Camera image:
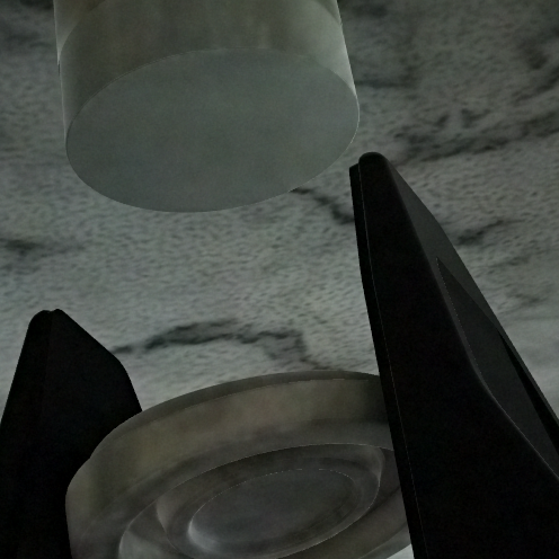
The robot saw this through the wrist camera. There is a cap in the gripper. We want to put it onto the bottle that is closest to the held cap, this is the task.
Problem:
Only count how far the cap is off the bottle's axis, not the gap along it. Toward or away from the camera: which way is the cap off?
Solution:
Away from the camera
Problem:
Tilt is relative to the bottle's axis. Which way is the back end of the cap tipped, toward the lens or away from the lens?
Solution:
Toward the lens
